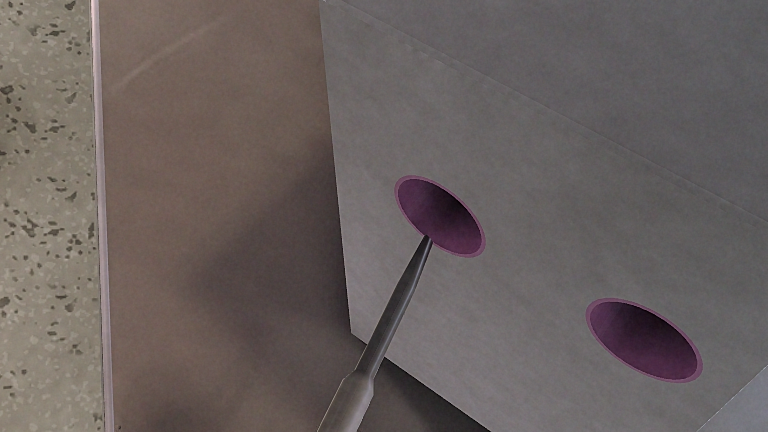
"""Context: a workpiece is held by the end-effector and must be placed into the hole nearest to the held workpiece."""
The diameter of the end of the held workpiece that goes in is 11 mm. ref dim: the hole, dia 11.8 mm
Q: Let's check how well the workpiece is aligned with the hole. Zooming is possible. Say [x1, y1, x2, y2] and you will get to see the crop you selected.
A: [190, 72, 550, 432]
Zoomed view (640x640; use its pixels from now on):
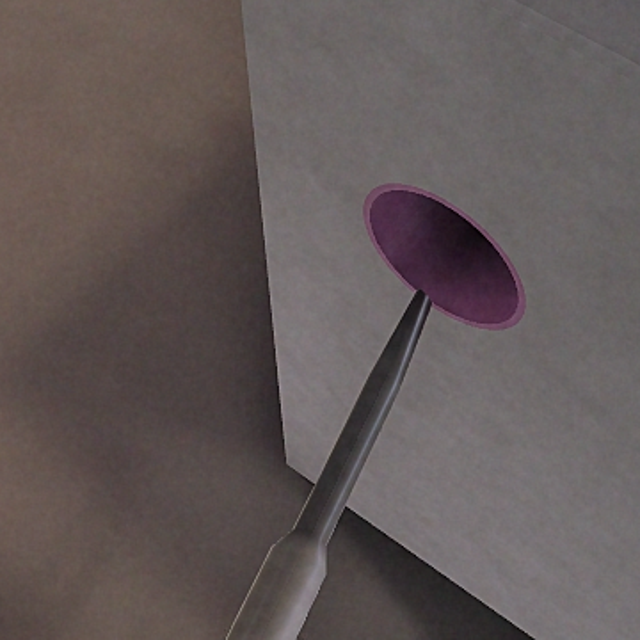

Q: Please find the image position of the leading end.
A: (425, 296)

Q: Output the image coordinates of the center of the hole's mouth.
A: (442, 258)

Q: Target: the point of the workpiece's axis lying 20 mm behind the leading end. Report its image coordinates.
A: (295, 567)

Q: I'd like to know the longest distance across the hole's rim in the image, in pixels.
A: 180 px

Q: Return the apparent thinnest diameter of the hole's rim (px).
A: 86 px

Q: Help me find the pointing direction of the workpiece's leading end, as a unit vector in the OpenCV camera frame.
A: [0.41, -0.78, 0.47]

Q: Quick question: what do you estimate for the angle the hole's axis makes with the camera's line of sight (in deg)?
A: 61°

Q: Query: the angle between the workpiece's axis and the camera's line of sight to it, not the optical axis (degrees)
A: 62°

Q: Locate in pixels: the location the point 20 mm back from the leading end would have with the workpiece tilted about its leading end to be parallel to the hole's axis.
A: (230, 526)

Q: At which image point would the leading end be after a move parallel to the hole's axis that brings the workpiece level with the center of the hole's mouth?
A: (443, 274)

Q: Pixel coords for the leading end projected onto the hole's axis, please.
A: (423, 281)

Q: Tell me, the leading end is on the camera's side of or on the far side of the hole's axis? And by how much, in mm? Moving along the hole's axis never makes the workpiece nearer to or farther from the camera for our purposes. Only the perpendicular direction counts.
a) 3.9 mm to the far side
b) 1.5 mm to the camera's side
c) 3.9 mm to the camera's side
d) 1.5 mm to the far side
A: d

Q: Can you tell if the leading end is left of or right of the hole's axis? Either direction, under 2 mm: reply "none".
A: none

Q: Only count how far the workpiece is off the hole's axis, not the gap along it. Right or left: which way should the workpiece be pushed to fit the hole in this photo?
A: It should be pushed to the left.

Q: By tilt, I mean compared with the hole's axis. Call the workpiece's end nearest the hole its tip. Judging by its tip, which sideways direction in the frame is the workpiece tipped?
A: Left
